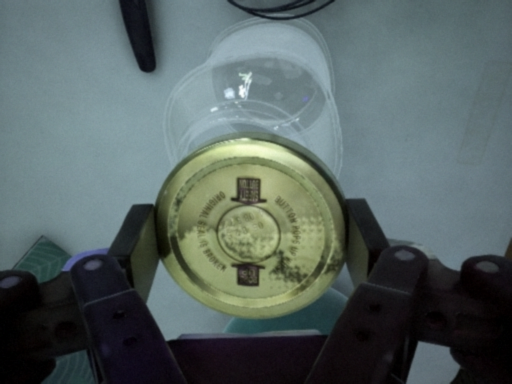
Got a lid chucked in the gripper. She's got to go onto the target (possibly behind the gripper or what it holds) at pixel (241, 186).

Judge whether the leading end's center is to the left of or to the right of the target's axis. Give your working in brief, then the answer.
Leading end at x=252, y=224, target at x=241, y=186
Gap along the axis ≈ 26.6 mm
Pushed straight on, it lands at x=259, y=188
Its miss has a component of 18.7 px to the right
Scale that way ≈ 2.51 px/mm
Offset = 18.7 / 2.51 = 7.5 mm
=> Right
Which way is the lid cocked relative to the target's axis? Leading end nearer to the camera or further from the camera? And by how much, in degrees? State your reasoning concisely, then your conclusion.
Leading end at x=252, y=224
10 mm back along its center line: x=249, y=236
If it were straight, that would be at x=249, y=240
The difference has a component of 3.4 px nearer to the camera
At about 2.5 px/mm, that's 3.4 / 2.5 = 1.4 mm
Its back end leans asin(1.4 / 10) = 8° that way, so its leading end points further from the camera
=> 8° further
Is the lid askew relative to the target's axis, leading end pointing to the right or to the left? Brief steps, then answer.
Leading end at x=252, y=224
10 mm back along its center line: x=249, y=236
If it were straight, that would be at x=249, y=240
The difference has a component of 1.0 px to the left
At about 3.02 px/mm, that's 1.0 / 3.02 = 0.3 mm
Its back end leans asin(0.3 / 10) = 2° that way, so its leading end points to the right
=> Right
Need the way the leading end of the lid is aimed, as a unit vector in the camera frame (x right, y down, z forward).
[0.11, -0.34, 0.93]
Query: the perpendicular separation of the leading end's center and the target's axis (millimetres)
7.5
